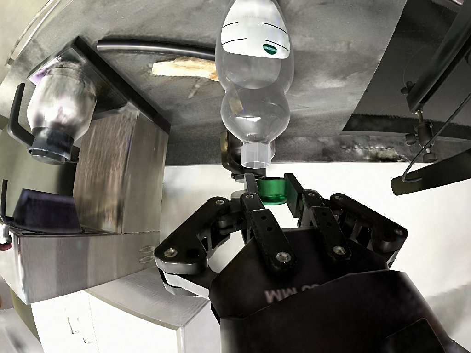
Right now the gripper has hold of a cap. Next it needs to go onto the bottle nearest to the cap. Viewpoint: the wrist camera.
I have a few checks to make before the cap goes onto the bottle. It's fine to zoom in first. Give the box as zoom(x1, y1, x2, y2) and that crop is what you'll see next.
zoom(200, 120, 310, 230)
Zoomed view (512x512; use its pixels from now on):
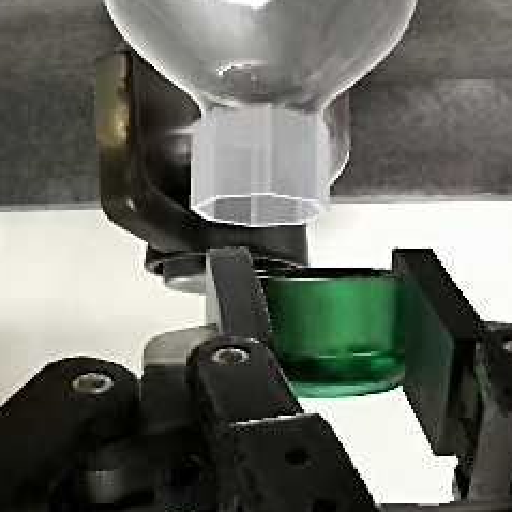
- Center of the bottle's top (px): (260, 211)
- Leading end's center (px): (323, 272)
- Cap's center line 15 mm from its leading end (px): (324, 356)
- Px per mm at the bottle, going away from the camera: 1.4
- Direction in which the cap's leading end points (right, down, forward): [-0.02, -1.00, -0.05]
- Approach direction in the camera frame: [0.04, -0.98, 0.19]

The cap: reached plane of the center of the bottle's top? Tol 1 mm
No
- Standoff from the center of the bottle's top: 11.2 mm
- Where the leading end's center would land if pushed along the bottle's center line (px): (323, 211)

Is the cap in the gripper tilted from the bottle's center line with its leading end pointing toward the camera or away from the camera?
Toward

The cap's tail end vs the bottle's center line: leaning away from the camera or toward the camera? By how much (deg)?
Away, 14°

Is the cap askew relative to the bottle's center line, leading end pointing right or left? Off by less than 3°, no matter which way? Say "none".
none
